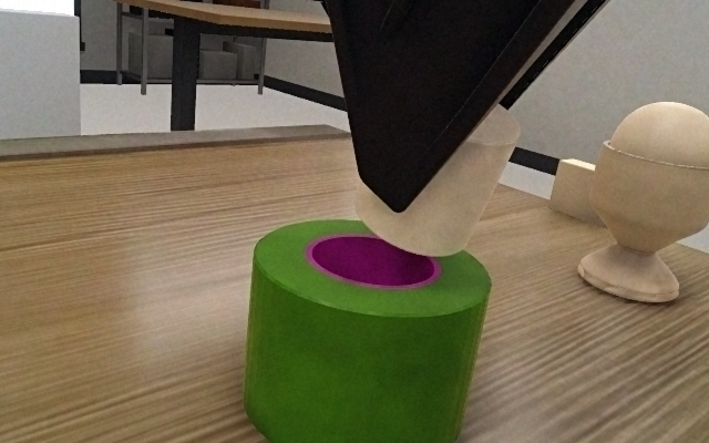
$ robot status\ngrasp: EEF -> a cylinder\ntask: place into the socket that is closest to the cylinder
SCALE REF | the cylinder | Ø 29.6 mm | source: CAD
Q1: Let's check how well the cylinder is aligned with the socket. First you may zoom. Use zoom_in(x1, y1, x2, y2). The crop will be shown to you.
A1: zoom_in(310, 100, 610, 400)
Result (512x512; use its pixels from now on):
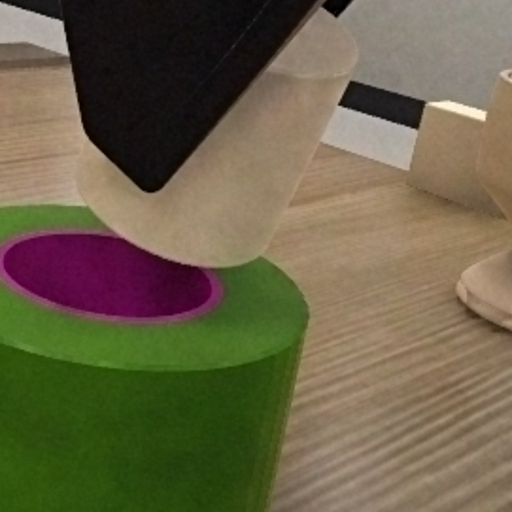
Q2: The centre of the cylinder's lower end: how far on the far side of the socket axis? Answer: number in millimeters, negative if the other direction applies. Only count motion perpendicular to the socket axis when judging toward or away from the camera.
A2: -2
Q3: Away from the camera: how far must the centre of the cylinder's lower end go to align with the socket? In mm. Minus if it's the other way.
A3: 2
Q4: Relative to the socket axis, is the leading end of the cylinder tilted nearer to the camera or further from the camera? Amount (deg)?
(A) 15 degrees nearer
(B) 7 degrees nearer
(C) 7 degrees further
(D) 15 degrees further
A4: D
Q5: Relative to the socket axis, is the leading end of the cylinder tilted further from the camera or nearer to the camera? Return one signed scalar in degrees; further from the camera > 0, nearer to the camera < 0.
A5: 15
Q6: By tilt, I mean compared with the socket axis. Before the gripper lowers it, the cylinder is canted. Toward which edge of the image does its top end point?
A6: Right
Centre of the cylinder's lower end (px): x=172, y=201
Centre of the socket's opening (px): x=107, y=271
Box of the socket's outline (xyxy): [3, 233, 212, 316]
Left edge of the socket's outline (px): x=2, y=255
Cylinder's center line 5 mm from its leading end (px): x=184, y=173
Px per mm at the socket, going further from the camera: 2.5
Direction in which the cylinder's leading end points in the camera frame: [-0.28, 0.78, 0.56]
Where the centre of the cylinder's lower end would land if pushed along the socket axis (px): x=159, y=286
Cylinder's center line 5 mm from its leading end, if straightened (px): x=178, y=167
